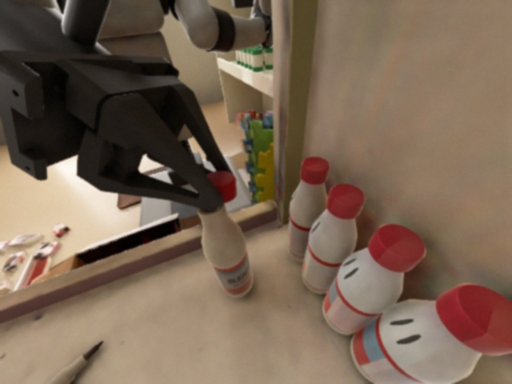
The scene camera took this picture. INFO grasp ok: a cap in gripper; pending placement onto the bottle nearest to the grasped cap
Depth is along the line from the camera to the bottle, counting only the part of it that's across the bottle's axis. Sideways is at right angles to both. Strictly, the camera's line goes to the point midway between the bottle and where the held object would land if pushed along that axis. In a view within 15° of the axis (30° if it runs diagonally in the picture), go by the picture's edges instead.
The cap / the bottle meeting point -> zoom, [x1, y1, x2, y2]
[170, 130, 270, 230]
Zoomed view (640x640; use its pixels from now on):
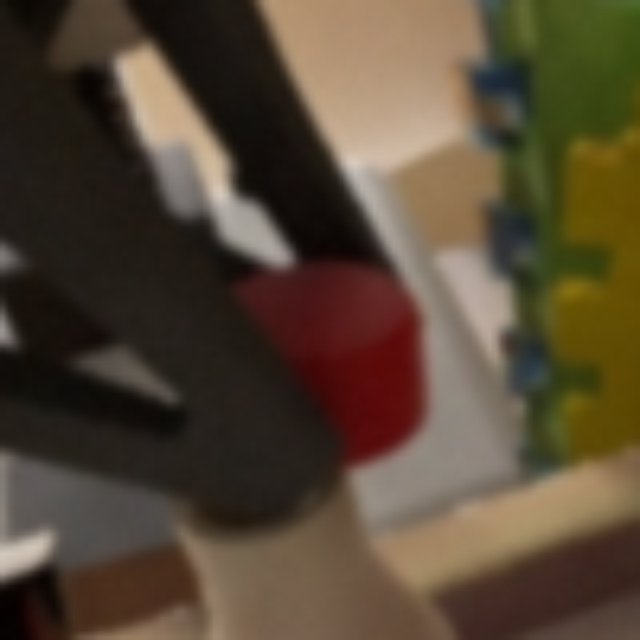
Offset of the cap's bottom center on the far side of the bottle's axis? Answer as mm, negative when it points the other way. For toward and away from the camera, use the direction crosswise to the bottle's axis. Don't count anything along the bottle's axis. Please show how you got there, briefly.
Bottom at (325, 409), bottle at (256, 474)
Gap along the axis ≈ 3.2 mm
Pushed straight on, it lands at (330, 428)
Its miss has a component of 21.3 px farther from the camera
Scale that way ≈ 5.64 px/mm
Offset = 21.3 / 5.64 = 3.8 mm
So: 3.8
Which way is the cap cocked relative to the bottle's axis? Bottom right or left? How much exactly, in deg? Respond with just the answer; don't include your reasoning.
Left, 8 degrees
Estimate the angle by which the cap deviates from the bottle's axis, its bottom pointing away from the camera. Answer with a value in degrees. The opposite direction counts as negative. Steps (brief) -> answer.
If it were straight, the cap would be seen about 49° from end-on
It's seen about 56° from end-on
Its back end leans 56 - 49 = 7° farther from the camera, so its bottom points closer to the camera
So: -7
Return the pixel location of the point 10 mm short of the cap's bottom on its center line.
(316, 339)
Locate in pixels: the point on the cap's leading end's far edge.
(303, 357)
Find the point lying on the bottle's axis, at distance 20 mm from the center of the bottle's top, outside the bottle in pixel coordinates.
(209, 347)
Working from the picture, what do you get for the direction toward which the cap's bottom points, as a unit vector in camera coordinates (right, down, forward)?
[-0.01, 0.82, 0.57]
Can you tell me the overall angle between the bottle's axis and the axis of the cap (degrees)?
10 degrees
